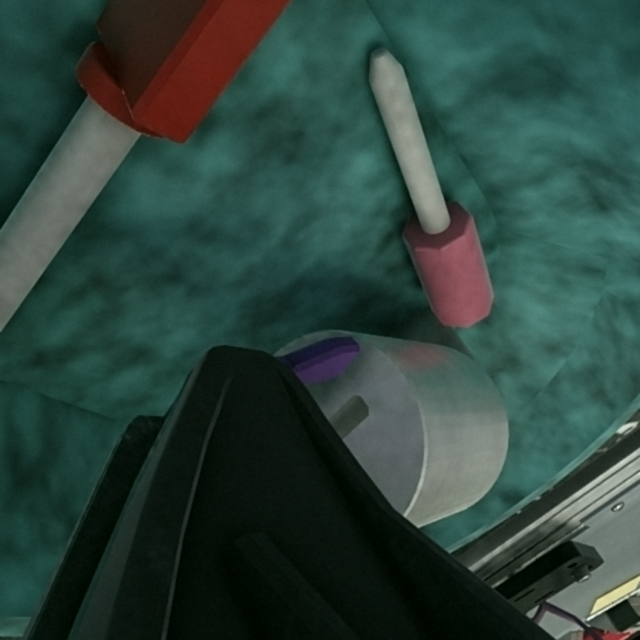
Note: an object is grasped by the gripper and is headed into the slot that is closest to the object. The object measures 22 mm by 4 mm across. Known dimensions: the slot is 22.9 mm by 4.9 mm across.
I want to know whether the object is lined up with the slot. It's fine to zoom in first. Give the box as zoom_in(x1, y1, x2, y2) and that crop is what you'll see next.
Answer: zoom_in(190, 140, 540, 490)
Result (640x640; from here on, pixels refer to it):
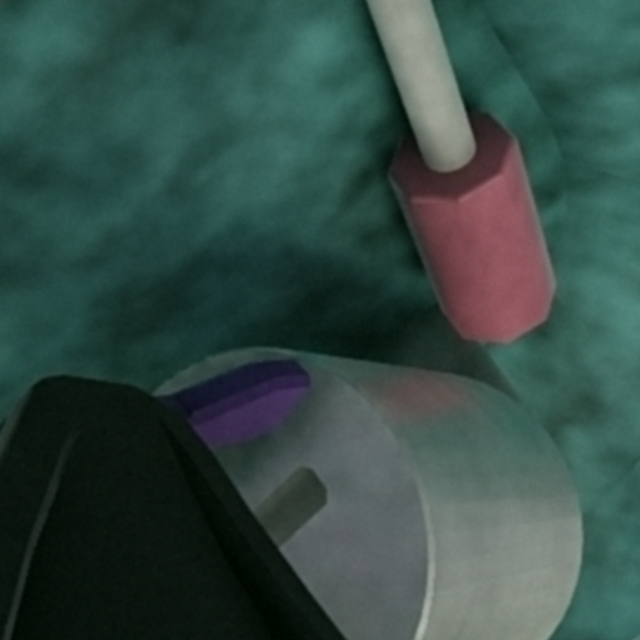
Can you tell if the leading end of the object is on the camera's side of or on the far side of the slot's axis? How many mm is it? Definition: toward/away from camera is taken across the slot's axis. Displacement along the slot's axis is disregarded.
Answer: Camera's side, 3 mm
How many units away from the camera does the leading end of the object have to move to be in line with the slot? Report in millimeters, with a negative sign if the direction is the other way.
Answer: 3
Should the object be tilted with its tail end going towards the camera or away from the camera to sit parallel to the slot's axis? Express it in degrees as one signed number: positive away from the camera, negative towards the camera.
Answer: -0.7
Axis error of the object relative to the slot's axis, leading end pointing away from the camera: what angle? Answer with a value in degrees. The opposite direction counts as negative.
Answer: -0.7
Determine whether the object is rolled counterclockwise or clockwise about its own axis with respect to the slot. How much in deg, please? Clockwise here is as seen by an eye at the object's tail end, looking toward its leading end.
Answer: Counterclockwise, 5.4°
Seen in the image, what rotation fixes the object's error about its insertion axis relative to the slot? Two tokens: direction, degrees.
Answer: clockwise 5.4
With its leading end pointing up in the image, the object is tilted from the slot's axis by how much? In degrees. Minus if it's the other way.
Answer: 5.9
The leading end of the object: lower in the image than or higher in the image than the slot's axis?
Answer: Higher
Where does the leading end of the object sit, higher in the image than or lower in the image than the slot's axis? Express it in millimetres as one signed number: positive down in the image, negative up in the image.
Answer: -11
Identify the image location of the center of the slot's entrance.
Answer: x=246, y=547
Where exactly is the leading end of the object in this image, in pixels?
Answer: x=245, y=444
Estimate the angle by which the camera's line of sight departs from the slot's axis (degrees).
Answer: 33.2°
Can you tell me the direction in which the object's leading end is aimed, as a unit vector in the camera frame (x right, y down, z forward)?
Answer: [0.55, -0.01, 0.83]
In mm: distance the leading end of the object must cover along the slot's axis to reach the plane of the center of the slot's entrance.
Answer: 3 mm
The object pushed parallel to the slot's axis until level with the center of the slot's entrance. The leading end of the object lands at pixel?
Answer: x=262, y=444
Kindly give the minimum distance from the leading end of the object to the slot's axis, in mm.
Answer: 11 mm
